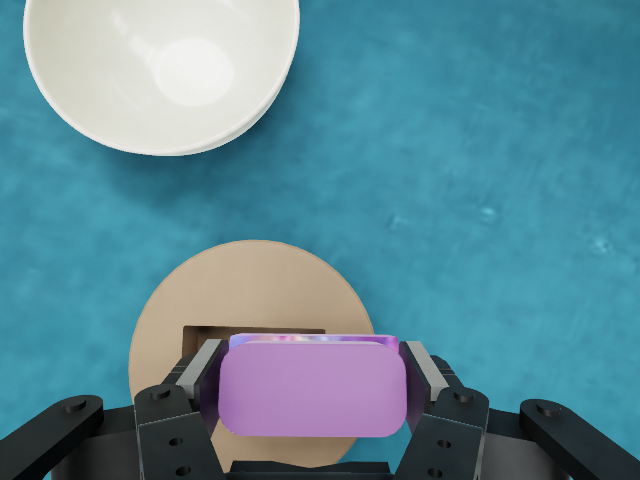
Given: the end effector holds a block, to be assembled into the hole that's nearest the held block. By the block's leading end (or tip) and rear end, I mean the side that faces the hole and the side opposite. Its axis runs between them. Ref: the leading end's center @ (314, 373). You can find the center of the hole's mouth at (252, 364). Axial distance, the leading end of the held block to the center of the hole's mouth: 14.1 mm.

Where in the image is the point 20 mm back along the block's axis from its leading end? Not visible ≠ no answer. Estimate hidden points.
(313, 380)

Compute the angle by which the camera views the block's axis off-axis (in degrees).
6.7

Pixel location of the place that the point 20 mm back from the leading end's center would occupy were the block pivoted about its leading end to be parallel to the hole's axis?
(312, 386)

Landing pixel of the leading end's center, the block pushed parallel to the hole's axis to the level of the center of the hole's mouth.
(314, 366)

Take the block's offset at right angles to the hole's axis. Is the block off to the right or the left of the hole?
It's off to the right.

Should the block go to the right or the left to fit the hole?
It should go to the left.

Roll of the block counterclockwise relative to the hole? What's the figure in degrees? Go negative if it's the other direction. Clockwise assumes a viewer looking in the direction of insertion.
0.9

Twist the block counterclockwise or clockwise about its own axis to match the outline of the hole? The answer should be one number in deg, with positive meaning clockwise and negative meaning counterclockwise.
0.9

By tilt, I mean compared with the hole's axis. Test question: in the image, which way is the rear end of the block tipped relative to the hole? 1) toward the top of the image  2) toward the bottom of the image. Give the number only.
1

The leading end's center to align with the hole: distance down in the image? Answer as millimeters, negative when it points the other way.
-1

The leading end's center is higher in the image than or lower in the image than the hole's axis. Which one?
Lower
